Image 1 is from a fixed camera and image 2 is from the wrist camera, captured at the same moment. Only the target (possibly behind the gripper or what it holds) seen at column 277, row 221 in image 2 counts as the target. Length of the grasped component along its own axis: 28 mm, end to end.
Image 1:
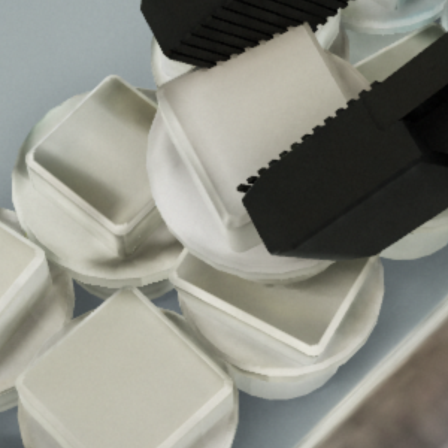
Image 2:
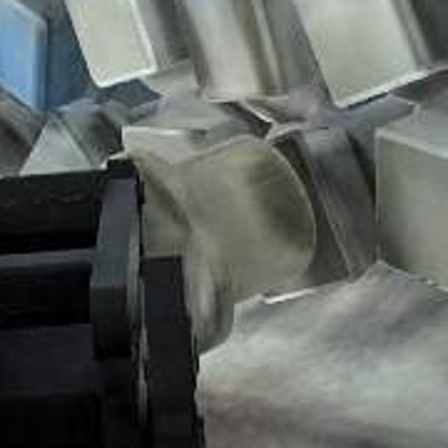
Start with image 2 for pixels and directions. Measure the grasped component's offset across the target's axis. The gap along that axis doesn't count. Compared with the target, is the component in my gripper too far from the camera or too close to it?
It's too close to the camera.
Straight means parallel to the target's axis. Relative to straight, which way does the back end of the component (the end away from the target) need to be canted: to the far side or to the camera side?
Camera side
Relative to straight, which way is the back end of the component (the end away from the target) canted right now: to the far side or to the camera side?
Far side
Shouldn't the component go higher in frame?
No
